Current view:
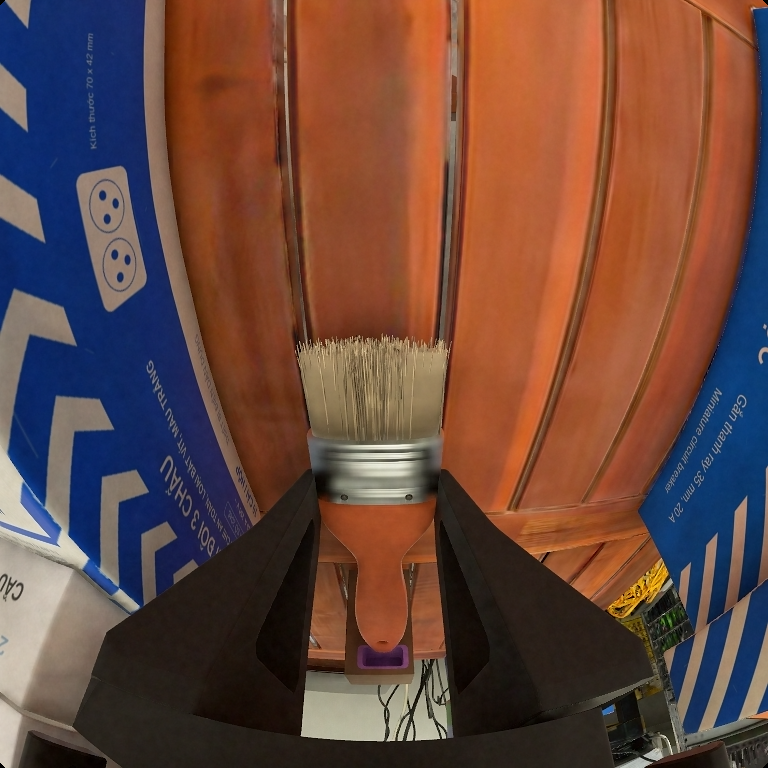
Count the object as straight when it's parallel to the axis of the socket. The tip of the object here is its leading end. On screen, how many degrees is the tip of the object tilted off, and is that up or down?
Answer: 9°, down

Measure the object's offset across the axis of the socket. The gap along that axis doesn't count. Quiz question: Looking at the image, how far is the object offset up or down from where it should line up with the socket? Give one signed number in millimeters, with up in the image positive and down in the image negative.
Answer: +4.3 mm
